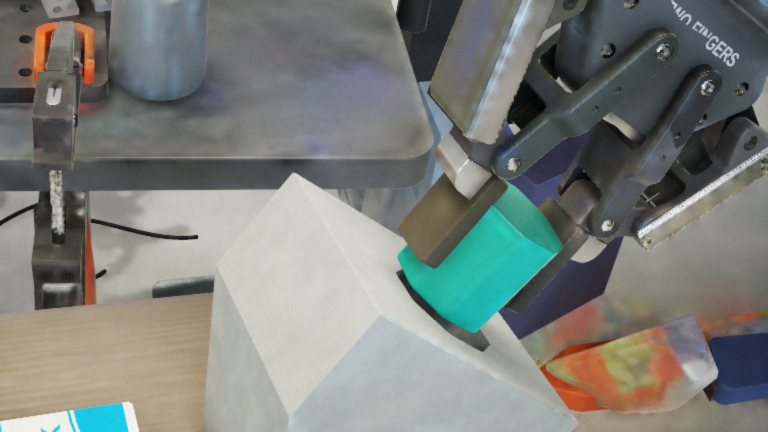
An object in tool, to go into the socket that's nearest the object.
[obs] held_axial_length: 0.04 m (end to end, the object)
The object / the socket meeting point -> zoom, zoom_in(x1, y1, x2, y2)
zoom_in(310, 180, 540, 410)
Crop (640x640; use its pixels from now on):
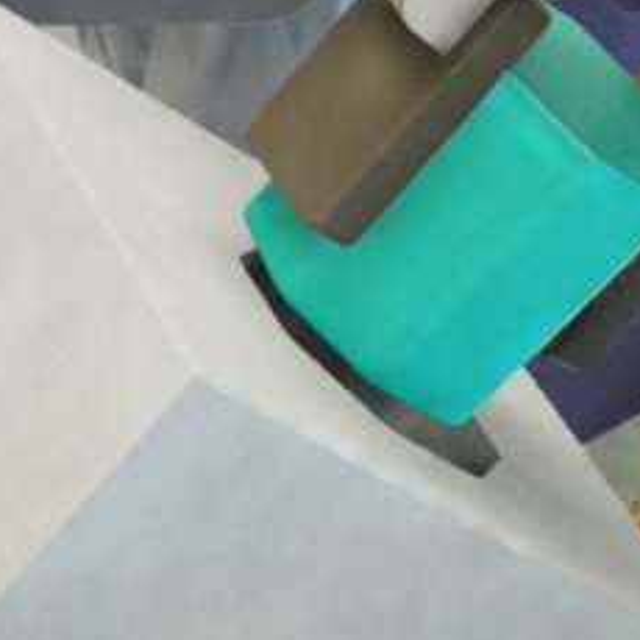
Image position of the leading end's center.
x=362, y=307
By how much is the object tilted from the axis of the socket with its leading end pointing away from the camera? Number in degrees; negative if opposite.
+6
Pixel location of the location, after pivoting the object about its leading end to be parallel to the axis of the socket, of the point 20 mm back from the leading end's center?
x=469, y=188
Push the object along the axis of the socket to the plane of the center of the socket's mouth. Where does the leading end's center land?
x=342, y=330
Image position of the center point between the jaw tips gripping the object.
x=409, y=265
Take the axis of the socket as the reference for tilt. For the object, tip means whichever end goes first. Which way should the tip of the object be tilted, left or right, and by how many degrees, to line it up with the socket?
Right, 3 degrees
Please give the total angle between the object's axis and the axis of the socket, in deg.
6°
